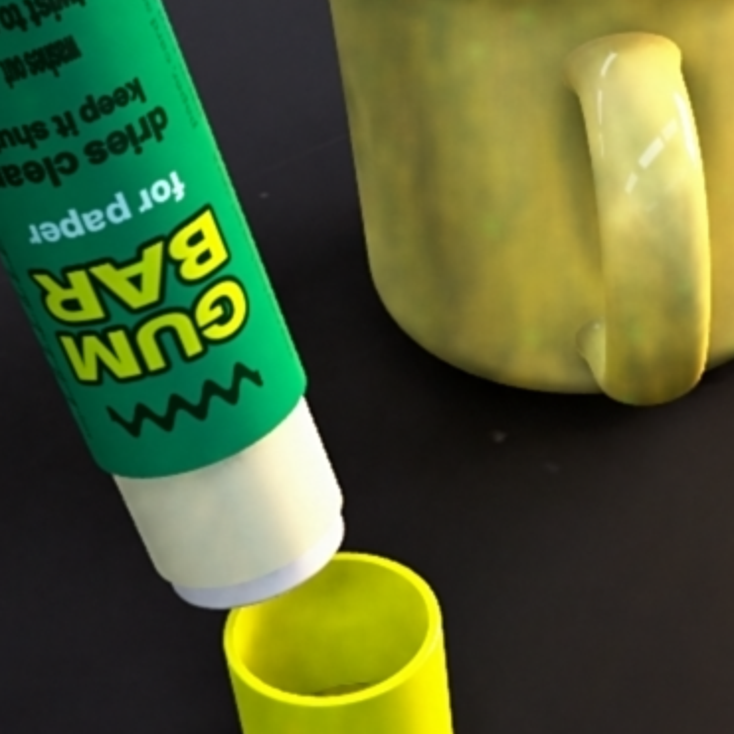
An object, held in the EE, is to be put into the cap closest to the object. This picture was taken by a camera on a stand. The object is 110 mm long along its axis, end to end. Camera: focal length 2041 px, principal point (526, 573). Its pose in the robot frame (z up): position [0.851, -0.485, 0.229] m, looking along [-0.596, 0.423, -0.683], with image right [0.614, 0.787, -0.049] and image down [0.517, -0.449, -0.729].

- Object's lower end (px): (259, 556)
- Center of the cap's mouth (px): (331, 625)
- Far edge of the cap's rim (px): (319, 560)
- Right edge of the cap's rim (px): (428, 608)
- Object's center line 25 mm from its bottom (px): (195, 404)
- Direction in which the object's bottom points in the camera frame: [0.27, 0.79, 0.55]
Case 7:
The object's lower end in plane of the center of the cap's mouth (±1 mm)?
No
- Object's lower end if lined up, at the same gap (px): (322, 564)
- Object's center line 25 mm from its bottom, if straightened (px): (232, 414)
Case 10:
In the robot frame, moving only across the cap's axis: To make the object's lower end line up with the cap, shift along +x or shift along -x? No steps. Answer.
+x
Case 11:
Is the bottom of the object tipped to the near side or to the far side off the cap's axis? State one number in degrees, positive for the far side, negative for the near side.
-10
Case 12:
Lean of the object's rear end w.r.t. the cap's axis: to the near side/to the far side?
Far side
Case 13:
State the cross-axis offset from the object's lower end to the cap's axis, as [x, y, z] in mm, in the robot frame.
[7.1, 5.6, 0.0]
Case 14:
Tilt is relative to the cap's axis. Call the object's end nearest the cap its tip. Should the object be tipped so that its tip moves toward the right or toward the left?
Its tip should move toward the left.
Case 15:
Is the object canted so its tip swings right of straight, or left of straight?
Right
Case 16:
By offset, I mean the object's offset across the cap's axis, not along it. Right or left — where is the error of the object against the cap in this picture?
Left
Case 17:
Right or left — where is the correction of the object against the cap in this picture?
Right
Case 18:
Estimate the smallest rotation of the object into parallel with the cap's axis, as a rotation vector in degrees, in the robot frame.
[-5, 14, 0]
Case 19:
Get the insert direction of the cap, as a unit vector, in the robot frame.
[0.00, 0.00, -1.00]
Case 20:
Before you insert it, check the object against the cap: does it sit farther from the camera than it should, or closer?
Farther
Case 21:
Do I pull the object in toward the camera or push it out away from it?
Pull it in toward the camera, 4 mm.
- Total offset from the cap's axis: 9 mm
